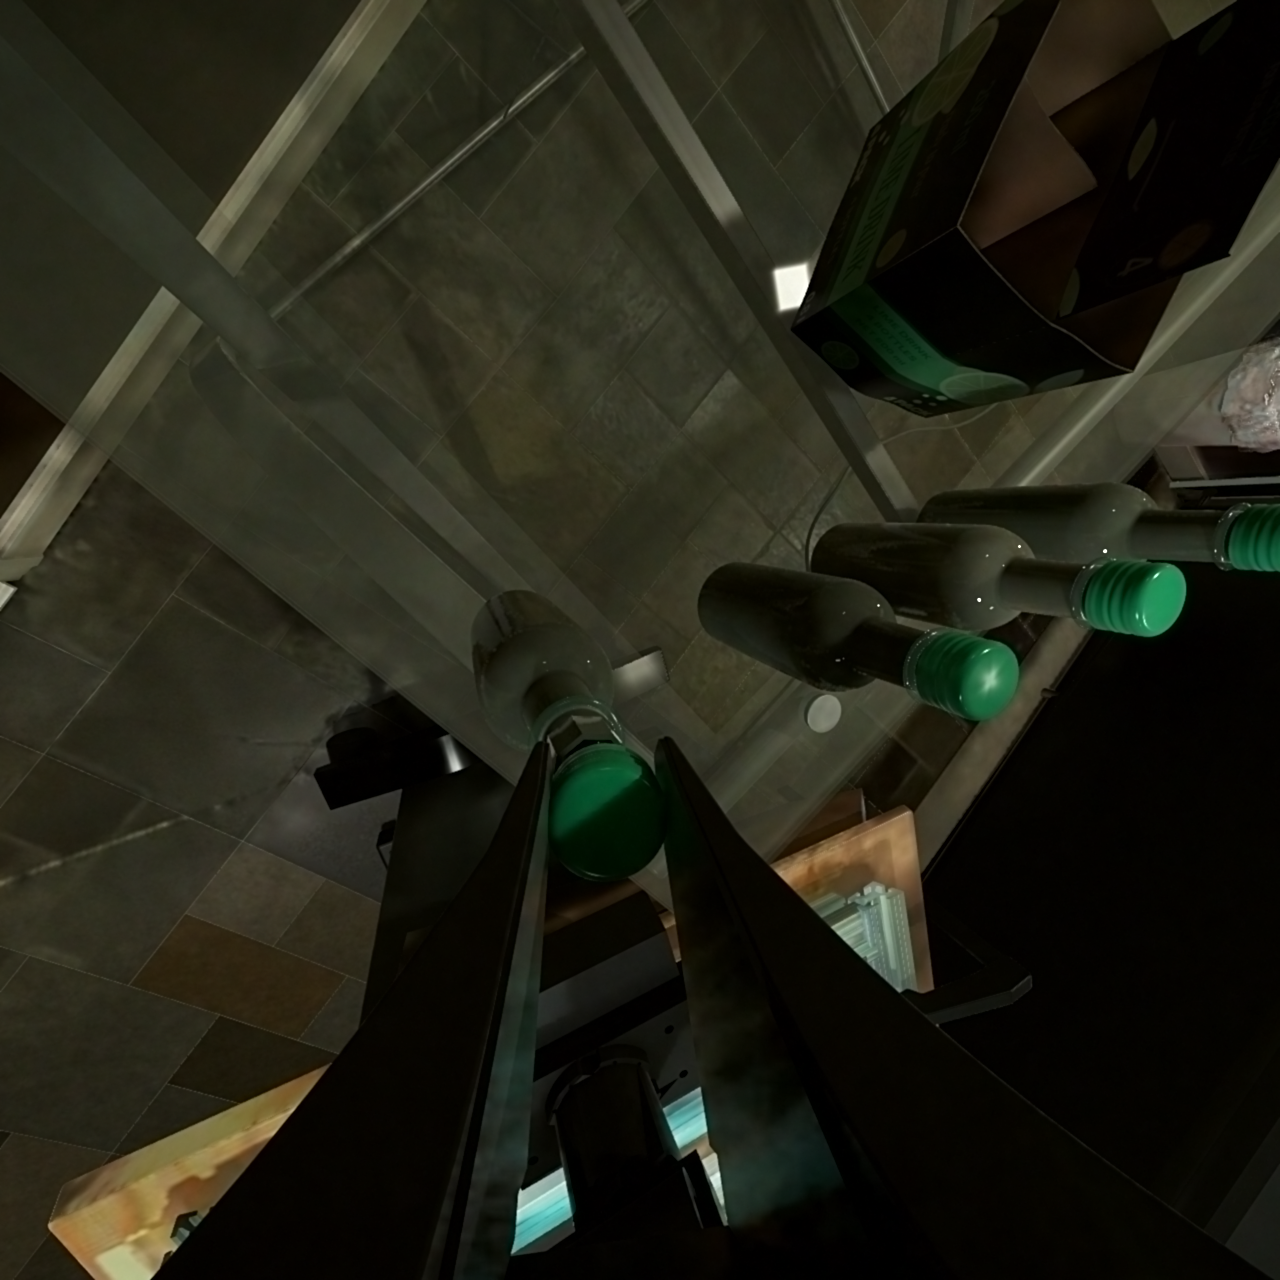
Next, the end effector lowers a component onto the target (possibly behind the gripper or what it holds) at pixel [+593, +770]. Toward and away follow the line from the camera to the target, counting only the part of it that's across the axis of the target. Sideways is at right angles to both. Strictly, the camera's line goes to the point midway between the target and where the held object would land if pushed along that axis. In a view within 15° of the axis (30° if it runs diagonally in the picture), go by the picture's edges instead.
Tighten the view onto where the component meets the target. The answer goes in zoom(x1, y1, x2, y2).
zoom(500, 680, 710, 890)
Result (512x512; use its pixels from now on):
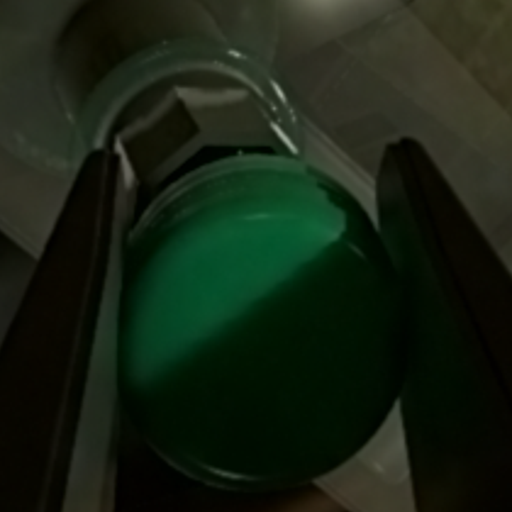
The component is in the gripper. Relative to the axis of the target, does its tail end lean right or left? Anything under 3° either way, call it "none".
left
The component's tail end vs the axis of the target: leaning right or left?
left
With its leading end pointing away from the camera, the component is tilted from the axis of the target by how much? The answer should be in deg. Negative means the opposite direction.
15
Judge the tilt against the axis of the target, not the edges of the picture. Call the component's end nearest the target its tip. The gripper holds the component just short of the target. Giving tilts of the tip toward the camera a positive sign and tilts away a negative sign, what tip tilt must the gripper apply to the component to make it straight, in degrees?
+15°
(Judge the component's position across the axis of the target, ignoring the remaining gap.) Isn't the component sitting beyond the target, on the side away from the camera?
Yes
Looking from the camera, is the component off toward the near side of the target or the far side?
Far side
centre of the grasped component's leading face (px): x=254, y=288
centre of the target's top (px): x=226, y=220
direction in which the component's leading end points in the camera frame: [-0.11, -0.03, 0.99]
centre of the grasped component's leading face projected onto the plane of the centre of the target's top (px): x=235, y=252
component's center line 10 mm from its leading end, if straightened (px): x=284, y=342
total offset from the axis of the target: 3.6 mm
